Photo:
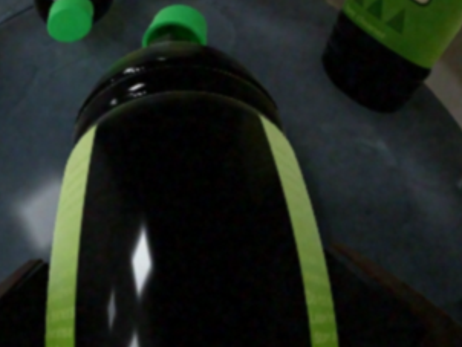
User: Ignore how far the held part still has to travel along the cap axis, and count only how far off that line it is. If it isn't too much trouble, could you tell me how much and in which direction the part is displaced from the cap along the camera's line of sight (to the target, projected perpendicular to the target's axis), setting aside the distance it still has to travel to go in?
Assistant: 1.5 mm away from the camera
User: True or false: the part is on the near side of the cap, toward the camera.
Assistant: False
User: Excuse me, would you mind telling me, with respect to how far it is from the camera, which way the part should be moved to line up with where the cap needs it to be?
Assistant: Nearer the camera
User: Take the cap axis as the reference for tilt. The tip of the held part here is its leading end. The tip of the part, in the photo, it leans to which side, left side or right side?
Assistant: left
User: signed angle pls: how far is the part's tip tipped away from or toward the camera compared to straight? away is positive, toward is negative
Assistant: +7°
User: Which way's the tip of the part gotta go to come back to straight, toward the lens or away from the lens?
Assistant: Toward
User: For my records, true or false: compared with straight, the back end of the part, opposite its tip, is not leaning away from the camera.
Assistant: True
